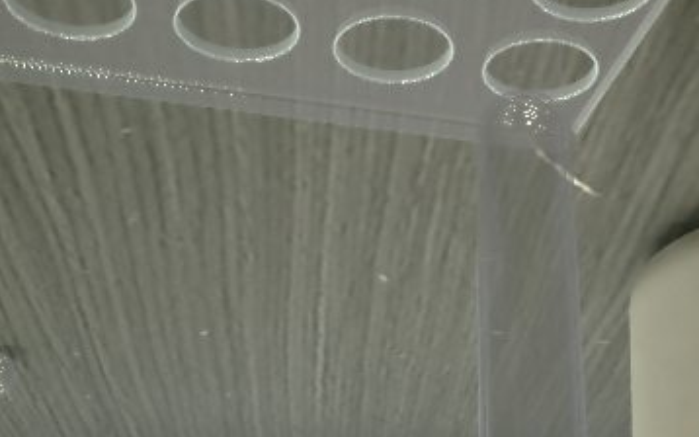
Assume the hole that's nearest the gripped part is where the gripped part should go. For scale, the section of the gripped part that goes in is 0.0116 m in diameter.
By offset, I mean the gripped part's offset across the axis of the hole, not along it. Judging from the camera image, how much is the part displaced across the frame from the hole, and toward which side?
2 mm toward the left
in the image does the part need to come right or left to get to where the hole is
right
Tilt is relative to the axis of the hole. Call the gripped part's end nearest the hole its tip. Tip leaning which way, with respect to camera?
Away from the camera.
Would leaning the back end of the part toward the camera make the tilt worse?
Yes
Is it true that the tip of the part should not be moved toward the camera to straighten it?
No
